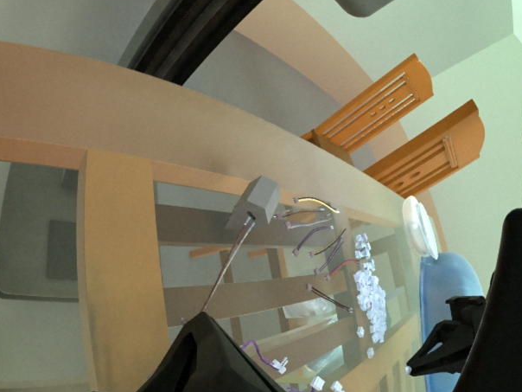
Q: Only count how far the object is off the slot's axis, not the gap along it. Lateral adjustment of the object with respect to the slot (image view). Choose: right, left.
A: Left
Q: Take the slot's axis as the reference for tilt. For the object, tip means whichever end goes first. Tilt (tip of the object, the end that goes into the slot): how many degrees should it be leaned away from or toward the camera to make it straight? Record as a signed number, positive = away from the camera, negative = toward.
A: 7°
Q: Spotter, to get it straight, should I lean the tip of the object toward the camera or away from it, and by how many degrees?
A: Away from the camera, 7°
